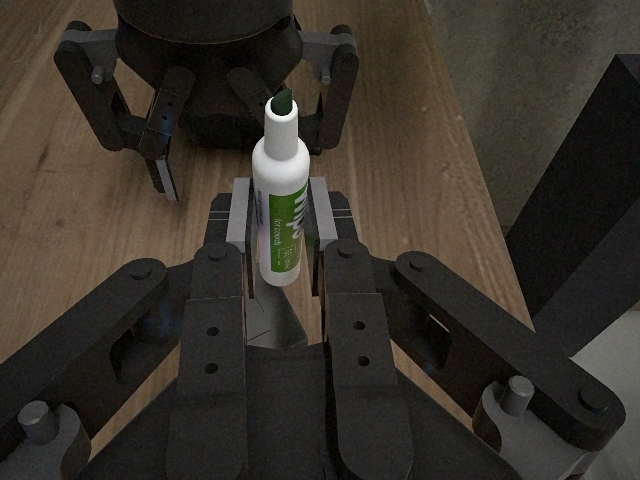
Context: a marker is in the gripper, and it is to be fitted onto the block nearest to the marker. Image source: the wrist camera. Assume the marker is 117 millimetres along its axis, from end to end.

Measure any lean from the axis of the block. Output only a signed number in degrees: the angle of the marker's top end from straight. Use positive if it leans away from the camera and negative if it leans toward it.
-13
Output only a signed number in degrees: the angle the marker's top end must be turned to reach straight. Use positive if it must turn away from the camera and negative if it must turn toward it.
13
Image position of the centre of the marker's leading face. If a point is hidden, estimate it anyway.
[279, 267]
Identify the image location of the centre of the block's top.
[236, 315]
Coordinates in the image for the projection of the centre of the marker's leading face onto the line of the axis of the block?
[230, 284]
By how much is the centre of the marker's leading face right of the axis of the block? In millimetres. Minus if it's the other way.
22.6
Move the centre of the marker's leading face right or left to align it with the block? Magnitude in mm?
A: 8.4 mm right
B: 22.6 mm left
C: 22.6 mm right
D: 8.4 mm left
B
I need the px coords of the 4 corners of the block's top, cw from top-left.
[166, 293], [265, 256], [309, 339], [201, 388]
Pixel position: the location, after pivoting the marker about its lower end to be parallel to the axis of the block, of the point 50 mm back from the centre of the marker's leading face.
[277, 193]
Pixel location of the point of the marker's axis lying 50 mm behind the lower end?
[280, 219]
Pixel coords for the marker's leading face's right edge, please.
[299, 265]
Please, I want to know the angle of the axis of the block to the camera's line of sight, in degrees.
29 deg
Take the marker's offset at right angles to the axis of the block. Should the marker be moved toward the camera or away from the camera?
toward the camera
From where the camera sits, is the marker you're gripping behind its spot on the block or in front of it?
Behind
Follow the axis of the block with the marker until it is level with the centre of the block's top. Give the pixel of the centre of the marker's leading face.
[280, 299]
